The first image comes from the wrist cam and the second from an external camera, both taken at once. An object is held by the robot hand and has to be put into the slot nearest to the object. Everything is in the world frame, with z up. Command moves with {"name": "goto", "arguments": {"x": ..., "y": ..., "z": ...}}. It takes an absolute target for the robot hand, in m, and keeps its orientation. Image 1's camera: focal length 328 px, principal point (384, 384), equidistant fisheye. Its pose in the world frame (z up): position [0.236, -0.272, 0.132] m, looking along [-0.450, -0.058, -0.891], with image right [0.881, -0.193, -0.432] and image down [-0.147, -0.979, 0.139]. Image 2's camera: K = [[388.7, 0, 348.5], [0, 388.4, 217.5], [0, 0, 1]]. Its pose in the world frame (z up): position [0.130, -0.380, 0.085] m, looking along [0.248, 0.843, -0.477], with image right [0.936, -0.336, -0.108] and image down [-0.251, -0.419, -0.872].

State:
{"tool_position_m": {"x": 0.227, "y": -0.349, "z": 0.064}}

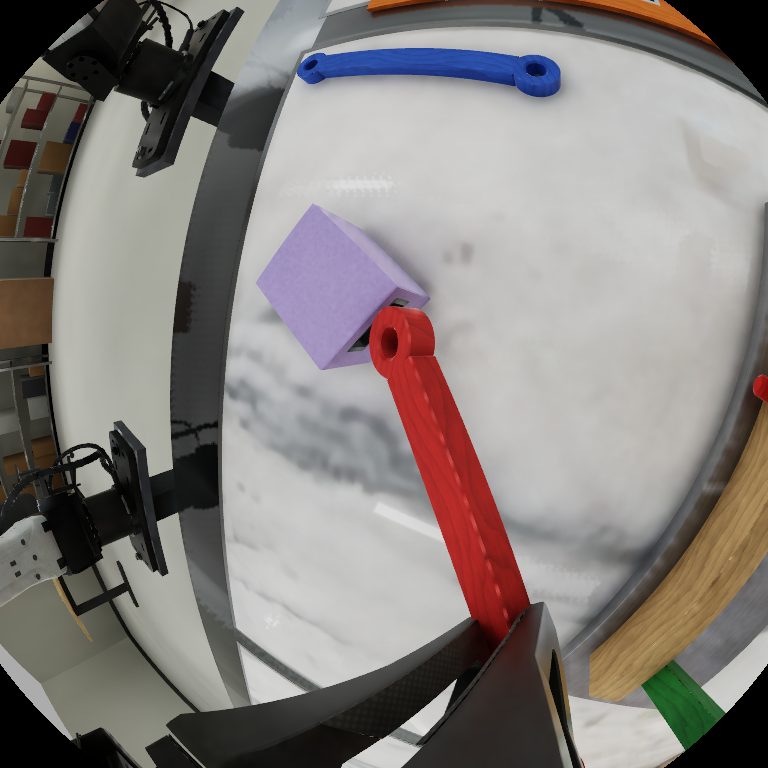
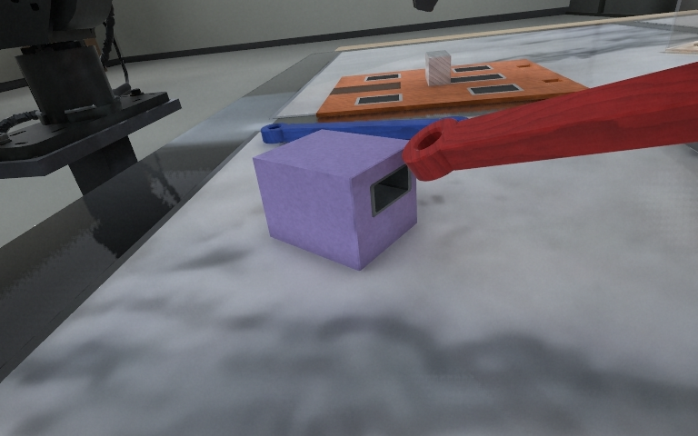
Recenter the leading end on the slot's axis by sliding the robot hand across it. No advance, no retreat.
{"name": "goto", "arguments": {"x": 0.219, "y": -0.354, "z": 0.053}}
